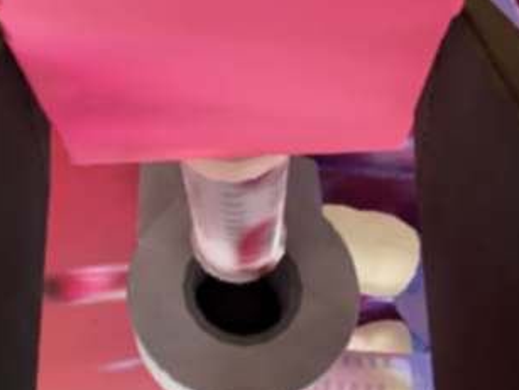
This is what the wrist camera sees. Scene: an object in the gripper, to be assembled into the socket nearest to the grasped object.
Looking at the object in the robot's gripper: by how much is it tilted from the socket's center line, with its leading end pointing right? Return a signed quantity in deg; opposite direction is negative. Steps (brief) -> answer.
Leading end at [238, 239]
50 mm back along its center line: [233, 148]
If it were straight, that would be at [258, 148]
The difference has a component of 23.7 px left
At about 5.43 px/mm, that's 23.7 / 5.43 = 4.4 mm
Its back end leans asin(4.4 / 50) = 5° that way, so its leading end points right
=> 5
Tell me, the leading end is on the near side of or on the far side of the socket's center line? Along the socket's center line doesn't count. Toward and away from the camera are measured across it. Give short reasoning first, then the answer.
Leading end at [238, 239], socket at [242, 287]
Gap along the axis ≈ 2.1 mm
Pushed straight in, it lands at [237, 241]
Its miss has a component of 43.1 px to the far side
Scale that way ≈ 3.81 px/mm
Offset = 43.1 / 3.81 = 11.3 mm
=> far side
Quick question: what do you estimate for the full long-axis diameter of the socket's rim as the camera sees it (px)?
100 px
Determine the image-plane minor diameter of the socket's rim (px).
94 px
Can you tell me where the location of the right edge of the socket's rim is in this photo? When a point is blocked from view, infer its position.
[291, 299]
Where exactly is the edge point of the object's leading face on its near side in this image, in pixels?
[227, 282]
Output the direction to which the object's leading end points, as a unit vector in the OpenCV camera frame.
[0.13, 0.34, 0.93]
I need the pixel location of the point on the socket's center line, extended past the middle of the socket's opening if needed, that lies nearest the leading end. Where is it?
[243, 285]
